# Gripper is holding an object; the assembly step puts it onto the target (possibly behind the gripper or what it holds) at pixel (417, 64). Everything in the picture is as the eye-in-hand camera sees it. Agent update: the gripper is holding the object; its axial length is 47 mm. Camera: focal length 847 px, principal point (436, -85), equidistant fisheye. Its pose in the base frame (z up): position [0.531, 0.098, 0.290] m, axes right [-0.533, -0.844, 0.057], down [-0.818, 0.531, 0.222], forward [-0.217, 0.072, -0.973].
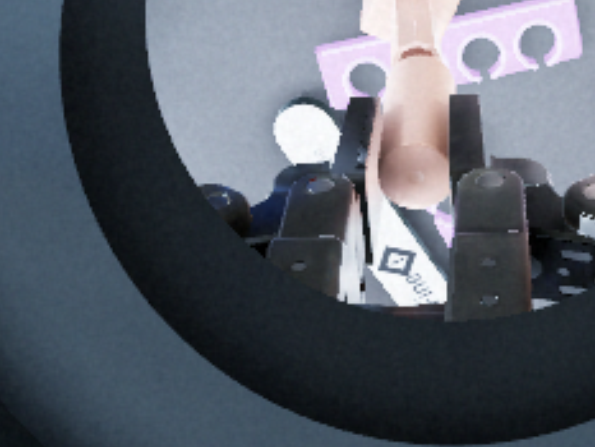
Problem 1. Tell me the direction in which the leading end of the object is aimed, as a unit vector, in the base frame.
[-0.03, -0.05, -1.00]
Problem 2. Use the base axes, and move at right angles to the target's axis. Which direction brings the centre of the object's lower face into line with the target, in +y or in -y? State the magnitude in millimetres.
2 mm -y
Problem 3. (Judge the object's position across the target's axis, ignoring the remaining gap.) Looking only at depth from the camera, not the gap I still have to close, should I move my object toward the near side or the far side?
Toward the near side.
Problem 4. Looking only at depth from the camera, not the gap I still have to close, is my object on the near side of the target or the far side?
It's on the far side.
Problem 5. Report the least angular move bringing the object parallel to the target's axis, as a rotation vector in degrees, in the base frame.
[3, -2, 0]
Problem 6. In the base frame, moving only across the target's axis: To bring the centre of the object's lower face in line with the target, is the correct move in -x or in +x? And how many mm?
4 mm +x
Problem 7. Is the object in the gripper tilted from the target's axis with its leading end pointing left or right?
right
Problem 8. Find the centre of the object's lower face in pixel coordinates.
(420, 86)
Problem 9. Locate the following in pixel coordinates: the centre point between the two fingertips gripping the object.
(417, 133)
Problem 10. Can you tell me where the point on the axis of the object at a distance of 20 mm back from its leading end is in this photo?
(418, 121)
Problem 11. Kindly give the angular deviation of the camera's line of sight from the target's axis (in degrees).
23.0
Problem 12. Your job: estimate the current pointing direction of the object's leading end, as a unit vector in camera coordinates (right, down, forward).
[0.01, -0.22, 0.97]
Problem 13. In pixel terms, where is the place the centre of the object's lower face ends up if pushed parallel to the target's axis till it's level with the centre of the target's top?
(420, 79)
